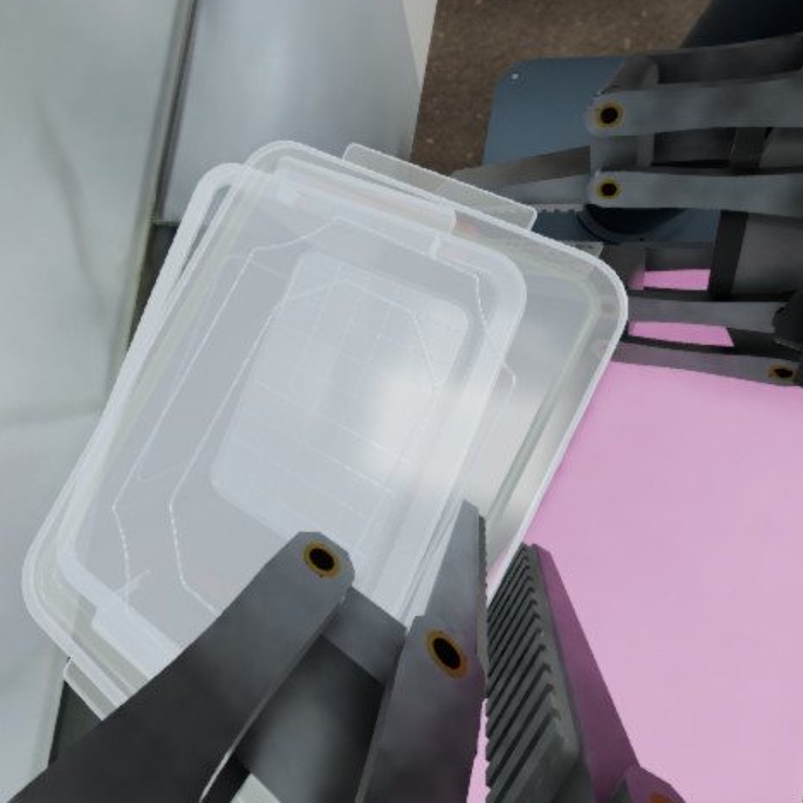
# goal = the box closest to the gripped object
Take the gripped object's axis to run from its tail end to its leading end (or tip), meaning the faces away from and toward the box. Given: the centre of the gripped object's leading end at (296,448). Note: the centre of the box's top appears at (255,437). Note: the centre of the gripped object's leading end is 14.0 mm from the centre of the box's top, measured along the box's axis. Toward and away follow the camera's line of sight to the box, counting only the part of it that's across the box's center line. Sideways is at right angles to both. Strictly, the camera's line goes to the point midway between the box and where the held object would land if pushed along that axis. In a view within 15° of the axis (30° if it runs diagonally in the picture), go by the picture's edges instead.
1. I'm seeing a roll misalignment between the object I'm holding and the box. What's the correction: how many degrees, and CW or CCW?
3° CCW
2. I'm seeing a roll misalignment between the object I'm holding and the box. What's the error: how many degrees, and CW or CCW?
3° CW
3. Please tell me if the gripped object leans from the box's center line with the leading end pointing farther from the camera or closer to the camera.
Farther
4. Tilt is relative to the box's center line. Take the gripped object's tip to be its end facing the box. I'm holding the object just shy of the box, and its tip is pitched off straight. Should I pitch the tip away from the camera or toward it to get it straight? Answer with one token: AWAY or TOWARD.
TOWARD
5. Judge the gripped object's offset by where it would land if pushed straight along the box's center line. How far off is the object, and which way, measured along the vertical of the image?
9.8 mm toward the bottom
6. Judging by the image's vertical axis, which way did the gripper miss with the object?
Down
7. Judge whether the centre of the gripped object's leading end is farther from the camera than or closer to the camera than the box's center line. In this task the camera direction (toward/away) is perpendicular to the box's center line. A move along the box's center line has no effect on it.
Closer
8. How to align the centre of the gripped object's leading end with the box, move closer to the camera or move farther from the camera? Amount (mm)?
Farther, 21.2 mm
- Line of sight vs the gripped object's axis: 23°
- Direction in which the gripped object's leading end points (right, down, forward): [0.23, 0.18, 0.95]
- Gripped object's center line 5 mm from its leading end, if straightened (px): (289,452)
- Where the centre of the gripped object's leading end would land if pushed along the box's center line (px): (312,439)
